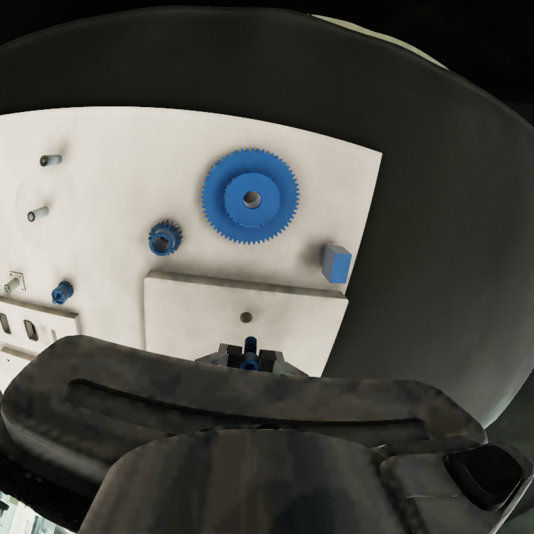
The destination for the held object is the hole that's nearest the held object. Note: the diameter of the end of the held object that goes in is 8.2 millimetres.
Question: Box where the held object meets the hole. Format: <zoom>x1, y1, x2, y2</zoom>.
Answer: <zoom>200, 270, 300, 370</zoom>
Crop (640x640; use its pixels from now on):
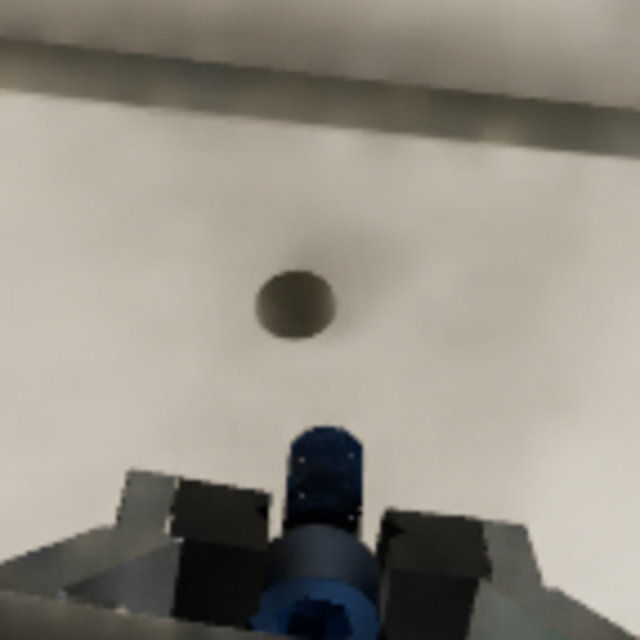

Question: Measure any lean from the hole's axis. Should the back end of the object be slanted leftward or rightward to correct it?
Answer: It should be slanted rightward.

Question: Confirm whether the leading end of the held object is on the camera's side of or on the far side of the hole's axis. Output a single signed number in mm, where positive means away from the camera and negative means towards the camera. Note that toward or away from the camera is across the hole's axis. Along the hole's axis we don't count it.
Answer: 11.2

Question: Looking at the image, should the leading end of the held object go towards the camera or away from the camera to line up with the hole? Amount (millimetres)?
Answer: Towards, 11.2 mm

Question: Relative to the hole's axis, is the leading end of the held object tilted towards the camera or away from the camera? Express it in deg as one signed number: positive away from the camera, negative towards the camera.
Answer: 1
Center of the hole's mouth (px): (295, 306)
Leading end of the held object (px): (326, 452)
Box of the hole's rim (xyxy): [255, 272, 336, 339]
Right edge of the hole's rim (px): (336, 301)
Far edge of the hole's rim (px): (300, 339)
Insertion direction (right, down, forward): [-0.13, -0.38, 0.92]
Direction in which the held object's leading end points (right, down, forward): [0.00, -0.37, 0.93]
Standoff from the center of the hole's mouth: 12.9 mm
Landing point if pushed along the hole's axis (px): (316, 385)
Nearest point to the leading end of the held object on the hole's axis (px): (304, 371)
